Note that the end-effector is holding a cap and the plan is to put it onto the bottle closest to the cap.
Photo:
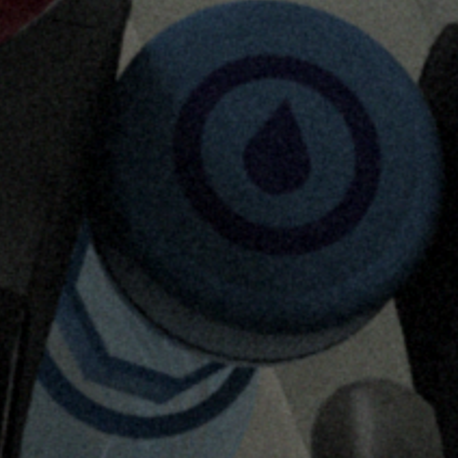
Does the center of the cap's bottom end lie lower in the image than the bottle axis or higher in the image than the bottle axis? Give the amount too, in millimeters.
higher, 0.3 mm
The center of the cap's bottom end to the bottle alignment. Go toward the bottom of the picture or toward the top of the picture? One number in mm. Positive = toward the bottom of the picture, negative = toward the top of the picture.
0.3
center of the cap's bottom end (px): (251, 199)
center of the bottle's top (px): (169, 279)
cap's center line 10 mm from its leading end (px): (271, 164)
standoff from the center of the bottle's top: 31.7 mm
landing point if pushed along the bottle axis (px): (167, 276)
